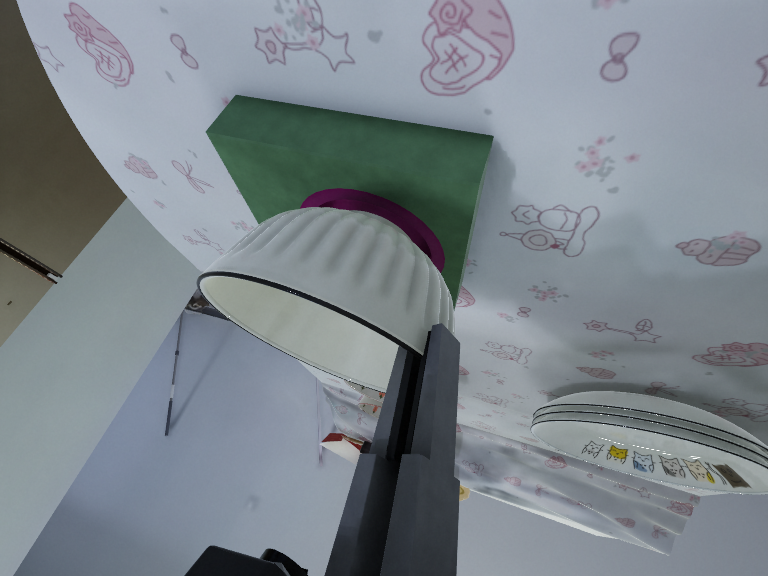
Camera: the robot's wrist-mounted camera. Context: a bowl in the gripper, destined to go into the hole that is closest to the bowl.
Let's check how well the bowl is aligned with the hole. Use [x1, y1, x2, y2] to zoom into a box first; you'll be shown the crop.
[220, 0, 650, 430]
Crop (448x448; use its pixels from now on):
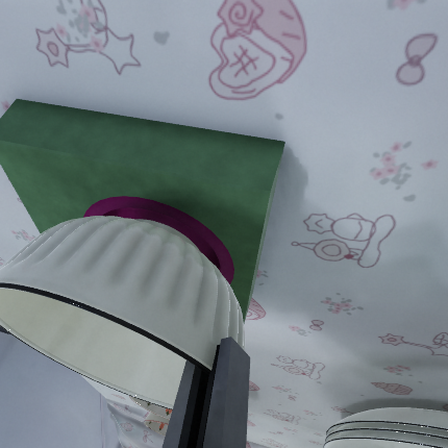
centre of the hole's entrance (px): (156, 255)
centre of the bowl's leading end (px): (160, 250)
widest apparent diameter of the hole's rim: 133 px
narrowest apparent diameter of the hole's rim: 70 px
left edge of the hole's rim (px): (95, 228)
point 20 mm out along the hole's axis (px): (144, 282)
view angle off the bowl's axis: 60°
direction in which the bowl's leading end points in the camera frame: [0.36, -0.84, 0.40]
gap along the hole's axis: 16.5 mm
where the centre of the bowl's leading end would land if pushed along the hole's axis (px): (171, 225)

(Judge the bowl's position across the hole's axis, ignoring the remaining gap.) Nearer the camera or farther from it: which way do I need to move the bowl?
Farther from it.

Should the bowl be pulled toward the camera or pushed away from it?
pushed

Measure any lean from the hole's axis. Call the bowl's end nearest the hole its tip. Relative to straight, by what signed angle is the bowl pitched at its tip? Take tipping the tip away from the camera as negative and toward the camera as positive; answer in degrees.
+3°

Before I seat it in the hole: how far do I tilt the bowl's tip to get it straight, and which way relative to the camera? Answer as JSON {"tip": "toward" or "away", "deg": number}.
{"tip": "away", "deg": 3}
